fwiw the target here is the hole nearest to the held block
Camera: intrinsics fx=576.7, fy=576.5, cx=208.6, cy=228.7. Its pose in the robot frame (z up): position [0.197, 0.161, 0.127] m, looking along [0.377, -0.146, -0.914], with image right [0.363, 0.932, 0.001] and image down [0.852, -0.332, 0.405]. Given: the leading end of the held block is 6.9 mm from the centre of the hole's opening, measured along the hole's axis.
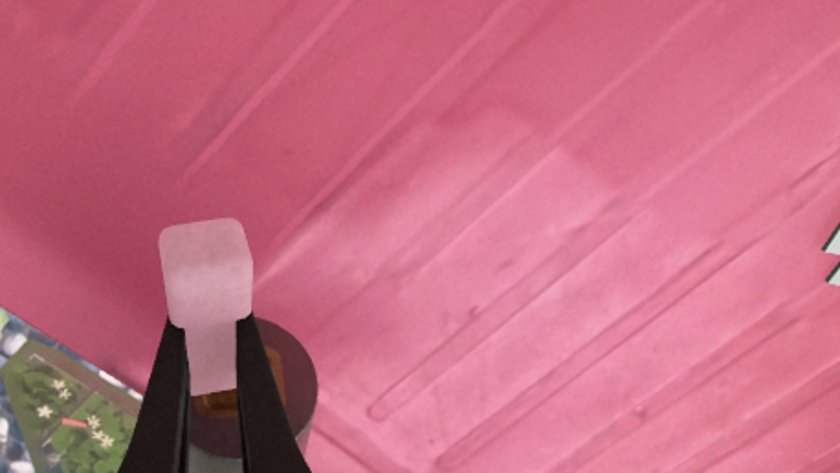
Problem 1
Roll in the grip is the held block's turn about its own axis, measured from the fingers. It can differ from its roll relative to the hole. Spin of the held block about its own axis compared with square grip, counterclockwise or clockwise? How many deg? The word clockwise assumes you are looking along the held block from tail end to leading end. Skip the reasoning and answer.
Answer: 9.3° counterclockwise
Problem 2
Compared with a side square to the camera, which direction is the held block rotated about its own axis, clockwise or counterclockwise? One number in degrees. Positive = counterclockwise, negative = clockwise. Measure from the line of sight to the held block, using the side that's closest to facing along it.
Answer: 7.1
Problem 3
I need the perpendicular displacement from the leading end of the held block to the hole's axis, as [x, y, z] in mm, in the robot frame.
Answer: [2.0, 6.5, -0.5]
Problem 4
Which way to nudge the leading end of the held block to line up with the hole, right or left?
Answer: right
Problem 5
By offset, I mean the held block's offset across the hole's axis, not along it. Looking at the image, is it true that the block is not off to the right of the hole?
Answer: Yes
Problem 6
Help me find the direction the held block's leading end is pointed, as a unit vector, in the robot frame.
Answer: [0.86, -0.30, -0.41]
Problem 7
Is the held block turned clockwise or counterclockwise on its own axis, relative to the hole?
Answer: counterclockwise
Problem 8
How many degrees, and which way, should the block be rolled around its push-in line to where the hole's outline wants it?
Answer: 9.0° clockwise.
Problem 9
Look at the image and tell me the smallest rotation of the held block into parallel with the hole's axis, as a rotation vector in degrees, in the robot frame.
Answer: [0, 0, 0]
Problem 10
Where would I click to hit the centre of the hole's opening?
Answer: [238, 380]
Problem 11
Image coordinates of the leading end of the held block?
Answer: [211, 370]
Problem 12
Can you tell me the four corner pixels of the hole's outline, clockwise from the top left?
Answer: [202, 354], [271, 352], [277, 408], [202, 410]
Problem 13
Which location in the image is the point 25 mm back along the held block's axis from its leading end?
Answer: [208, 315]
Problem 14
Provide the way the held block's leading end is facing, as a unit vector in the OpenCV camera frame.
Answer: [0.03, 0.67, 0.74]
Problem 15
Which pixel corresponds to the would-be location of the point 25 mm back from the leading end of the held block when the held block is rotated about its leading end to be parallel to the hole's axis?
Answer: [208, 315]
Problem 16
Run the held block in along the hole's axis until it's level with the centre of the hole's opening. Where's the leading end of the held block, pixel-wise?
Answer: [212, 383]
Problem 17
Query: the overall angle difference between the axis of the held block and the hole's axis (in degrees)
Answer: 0.4
